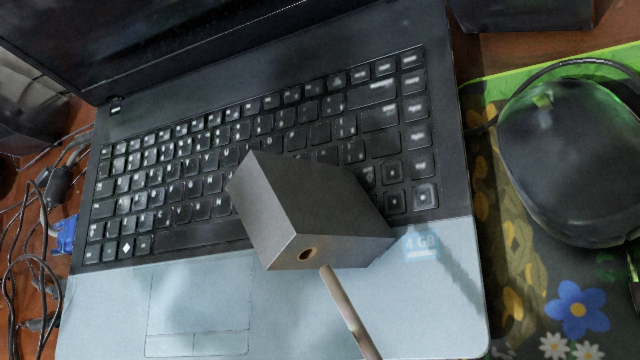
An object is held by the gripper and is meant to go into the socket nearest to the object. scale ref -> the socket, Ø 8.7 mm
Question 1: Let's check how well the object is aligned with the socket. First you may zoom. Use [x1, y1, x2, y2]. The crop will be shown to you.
[280, 190, 390, 300]
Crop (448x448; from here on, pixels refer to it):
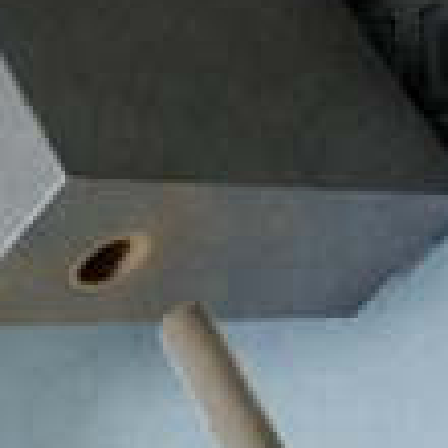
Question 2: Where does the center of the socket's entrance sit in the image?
(110, 261)
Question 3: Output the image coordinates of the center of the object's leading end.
(180, 315)
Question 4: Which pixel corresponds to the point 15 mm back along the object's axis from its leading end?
(239, 424)
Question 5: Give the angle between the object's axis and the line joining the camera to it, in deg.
65°
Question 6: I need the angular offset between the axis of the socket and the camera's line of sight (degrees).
63°
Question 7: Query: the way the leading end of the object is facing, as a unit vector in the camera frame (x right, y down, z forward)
[-0.43, -0.70, 0.56]
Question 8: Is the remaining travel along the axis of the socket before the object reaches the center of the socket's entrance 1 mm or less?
No
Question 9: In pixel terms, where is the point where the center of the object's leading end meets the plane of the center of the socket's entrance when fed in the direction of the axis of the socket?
(136, 237)
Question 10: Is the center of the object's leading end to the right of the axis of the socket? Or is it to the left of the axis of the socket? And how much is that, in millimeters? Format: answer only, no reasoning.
Right, 4.1 mm
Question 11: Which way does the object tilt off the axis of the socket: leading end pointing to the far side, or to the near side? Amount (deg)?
Far side, 1°
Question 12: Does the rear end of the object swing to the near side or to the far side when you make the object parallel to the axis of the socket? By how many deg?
Far side, 1°
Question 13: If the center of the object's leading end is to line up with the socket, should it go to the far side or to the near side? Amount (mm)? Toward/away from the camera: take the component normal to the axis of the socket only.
Far side, 2.0 mm
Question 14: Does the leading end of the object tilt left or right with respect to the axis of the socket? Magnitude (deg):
Right, 1°
